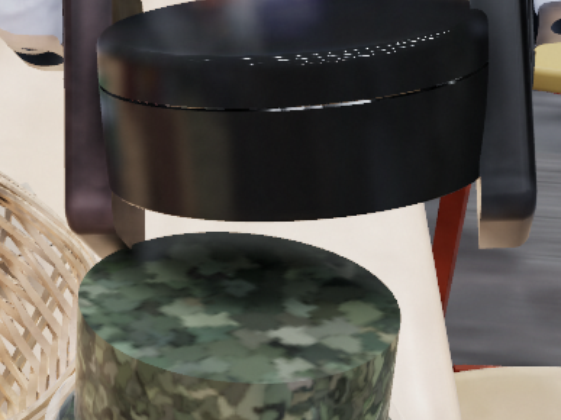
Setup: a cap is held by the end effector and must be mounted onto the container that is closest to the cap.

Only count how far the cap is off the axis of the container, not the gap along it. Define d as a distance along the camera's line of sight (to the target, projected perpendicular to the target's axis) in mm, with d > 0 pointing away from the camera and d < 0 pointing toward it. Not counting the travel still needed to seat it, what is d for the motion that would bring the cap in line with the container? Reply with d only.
-13
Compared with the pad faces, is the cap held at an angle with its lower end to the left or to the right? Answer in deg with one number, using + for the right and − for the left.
-0.6
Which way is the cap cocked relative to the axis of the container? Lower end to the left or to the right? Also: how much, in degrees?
Right, 8.1°
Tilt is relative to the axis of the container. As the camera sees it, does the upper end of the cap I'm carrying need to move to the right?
Yes
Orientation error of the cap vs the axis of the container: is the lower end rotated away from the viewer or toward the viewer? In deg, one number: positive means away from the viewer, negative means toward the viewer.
-8.2
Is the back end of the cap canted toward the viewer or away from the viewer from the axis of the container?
Away
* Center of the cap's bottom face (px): (297, 168)
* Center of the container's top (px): (239, 301)
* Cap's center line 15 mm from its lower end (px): (291, 54)
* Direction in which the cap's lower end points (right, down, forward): [0.08, 0.94, 0.33]
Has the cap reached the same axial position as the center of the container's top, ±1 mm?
No
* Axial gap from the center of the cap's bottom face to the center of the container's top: 14 mm
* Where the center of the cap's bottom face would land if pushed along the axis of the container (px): (288, 260)
